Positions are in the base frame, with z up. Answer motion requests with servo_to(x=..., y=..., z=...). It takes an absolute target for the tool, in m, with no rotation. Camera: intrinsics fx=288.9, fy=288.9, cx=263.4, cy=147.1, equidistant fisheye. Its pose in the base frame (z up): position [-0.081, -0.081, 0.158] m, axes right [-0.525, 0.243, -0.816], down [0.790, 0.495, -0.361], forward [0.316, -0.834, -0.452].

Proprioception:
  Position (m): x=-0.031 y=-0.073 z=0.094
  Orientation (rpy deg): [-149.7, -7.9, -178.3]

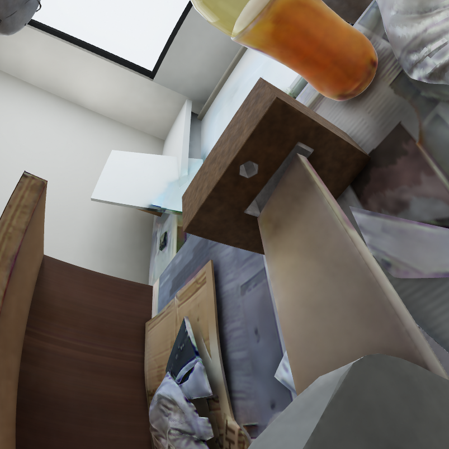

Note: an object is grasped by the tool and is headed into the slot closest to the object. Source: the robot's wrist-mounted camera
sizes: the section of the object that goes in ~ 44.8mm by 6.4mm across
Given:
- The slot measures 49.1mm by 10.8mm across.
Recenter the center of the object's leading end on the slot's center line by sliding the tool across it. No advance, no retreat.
servo_to(x=-0.032, y=-0.073, z=0.096)
